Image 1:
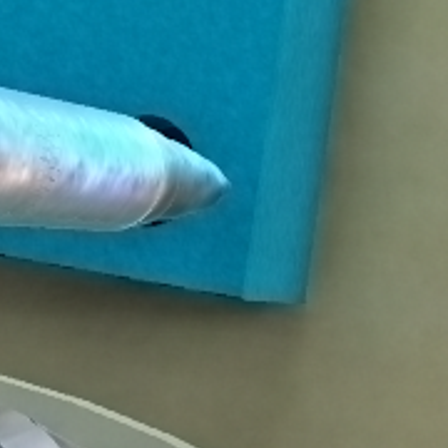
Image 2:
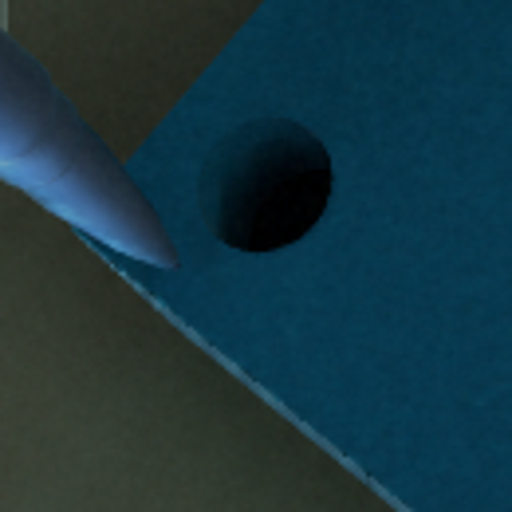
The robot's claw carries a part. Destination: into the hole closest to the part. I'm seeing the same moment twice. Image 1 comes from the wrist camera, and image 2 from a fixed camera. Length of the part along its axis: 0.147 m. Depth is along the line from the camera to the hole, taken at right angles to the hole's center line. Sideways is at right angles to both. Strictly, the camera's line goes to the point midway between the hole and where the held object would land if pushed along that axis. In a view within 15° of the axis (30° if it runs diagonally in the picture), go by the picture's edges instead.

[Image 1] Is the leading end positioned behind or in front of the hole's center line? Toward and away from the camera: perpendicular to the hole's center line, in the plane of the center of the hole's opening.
in front
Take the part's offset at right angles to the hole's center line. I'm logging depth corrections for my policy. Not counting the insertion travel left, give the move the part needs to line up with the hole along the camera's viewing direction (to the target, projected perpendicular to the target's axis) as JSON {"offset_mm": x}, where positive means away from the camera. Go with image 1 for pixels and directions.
{"offset_mm": 9}
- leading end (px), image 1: (226, 188)
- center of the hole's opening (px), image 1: (143, 171)
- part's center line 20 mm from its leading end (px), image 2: (66, 165)
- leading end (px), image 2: (175, 265)
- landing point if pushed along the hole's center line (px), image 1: (230, 189)
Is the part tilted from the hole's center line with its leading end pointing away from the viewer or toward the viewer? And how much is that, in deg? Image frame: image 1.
away, 0.7°
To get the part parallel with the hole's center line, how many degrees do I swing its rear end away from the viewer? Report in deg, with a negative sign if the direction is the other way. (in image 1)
0.7
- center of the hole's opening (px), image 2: (264, 184)
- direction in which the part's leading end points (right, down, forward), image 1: [0.43, 0.14, 0.89]
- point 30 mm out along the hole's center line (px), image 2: (109, 29)
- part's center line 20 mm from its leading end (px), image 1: (156, 176)
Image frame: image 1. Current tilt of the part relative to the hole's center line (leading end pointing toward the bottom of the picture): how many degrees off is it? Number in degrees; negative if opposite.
-0.9
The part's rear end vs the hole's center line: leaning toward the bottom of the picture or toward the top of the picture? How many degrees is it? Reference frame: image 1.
down, 0.9°
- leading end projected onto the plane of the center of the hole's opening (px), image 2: (182, 271)
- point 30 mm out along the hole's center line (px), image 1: (18, 142)
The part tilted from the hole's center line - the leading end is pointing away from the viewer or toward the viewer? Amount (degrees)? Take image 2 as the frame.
toward, 0.9°
